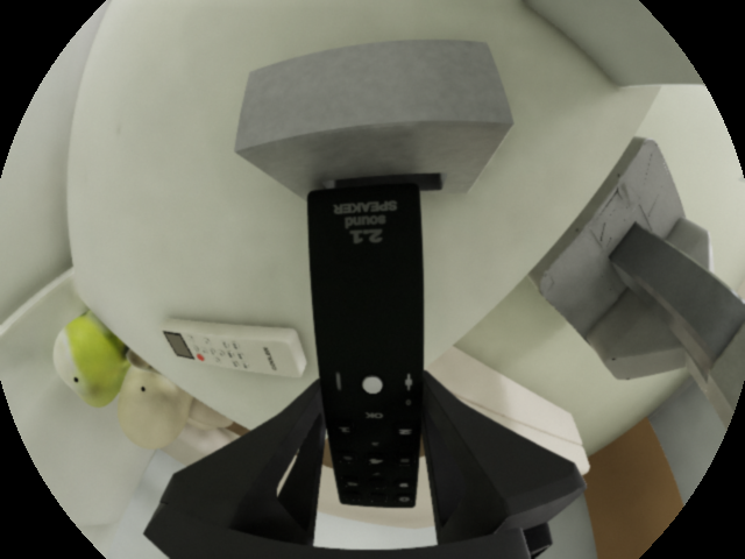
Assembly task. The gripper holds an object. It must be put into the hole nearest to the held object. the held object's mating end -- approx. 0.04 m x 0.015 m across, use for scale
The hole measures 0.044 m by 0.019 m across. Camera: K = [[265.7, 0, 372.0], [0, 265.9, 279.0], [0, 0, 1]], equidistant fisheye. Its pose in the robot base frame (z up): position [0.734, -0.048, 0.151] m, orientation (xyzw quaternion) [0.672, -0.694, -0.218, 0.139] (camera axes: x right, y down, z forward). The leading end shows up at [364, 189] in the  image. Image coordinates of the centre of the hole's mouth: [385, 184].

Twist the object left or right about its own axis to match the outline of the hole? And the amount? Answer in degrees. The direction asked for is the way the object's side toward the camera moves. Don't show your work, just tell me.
Left, 1°
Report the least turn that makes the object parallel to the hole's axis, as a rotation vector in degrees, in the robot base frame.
[0, 5, 0]
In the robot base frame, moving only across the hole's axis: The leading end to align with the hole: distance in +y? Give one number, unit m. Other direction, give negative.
-0.0080
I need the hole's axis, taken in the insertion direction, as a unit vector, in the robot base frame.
[0.88, 0.03, -0.48]
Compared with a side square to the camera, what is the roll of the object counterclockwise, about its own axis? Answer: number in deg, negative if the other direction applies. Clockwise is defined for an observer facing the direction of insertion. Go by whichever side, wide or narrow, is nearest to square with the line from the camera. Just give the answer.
8
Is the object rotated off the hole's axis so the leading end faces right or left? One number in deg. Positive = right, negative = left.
0
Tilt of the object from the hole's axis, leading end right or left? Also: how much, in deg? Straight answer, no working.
0°
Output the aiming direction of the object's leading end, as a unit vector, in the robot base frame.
[0.92, 0.03, -0.40]
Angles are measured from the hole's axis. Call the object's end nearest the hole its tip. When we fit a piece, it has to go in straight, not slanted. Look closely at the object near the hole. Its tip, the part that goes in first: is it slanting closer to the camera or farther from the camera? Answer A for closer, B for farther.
A
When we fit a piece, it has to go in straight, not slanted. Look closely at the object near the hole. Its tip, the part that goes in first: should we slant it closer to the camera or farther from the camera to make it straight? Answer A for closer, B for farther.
B
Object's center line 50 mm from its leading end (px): [369, 323]
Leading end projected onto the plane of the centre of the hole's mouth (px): [364, 185]
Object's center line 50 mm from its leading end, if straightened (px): [368, 326]
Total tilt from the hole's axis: 5°
